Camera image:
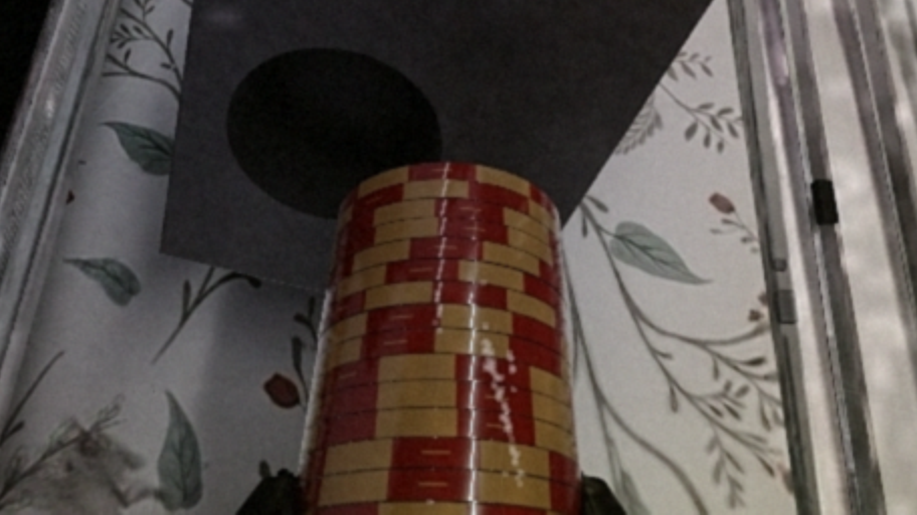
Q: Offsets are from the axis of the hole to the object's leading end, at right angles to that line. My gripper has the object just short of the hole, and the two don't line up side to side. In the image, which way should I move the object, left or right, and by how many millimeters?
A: Left, 24.1 mm
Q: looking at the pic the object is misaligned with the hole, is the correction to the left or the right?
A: to the left
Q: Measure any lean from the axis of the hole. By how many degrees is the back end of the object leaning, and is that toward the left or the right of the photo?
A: 2°, toward the right.
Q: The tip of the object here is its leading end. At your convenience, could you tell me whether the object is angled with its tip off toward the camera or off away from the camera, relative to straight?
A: Toward
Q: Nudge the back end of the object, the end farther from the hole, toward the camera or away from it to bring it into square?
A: Toward the camera
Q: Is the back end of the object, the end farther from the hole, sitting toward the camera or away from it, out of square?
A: Away from it
